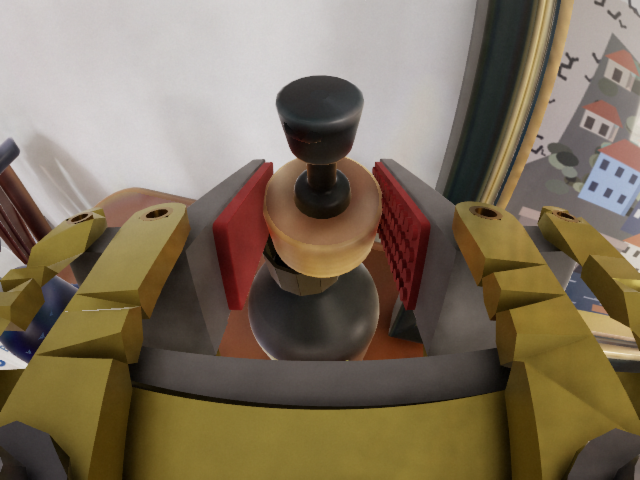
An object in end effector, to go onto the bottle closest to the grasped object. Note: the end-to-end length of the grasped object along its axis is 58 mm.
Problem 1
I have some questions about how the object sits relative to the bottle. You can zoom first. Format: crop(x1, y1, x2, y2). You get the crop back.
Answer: crop(100, 0, 470, 370)
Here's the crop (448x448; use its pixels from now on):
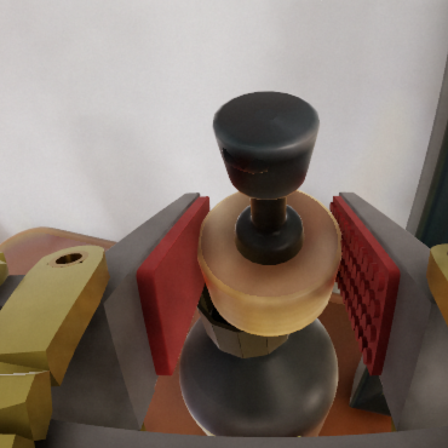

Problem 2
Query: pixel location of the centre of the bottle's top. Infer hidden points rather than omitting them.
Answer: [244, 287]

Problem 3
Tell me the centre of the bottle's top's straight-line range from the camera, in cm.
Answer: 11.2 cm

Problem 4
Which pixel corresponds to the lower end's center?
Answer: [270, 279]

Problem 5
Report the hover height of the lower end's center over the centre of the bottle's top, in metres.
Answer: 0.0034

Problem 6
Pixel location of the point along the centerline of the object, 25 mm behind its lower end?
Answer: [269, 228]

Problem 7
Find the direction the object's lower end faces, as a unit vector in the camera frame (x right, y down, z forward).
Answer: [0.02, 0.47, 0.88]

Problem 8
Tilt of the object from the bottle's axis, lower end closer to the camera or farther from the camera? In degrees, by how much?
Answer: 7 degrees farther

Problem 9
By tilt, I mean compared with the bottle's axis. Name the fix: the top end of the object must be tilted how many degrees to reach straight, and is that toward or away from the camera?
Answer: 7 degrees away from the camera

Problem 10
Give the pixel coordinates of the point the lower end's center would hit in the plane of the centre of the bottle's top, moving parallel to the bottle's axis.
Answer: [270, 286]

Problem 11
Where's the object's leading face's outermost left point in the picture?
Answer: [208, 286]

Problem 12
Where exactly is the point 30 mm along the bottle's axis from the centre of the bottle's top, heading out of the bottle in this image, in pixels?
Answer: [233, 216]

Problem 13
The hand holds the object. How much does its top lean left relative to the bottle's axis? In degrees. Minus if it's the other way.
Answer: 0
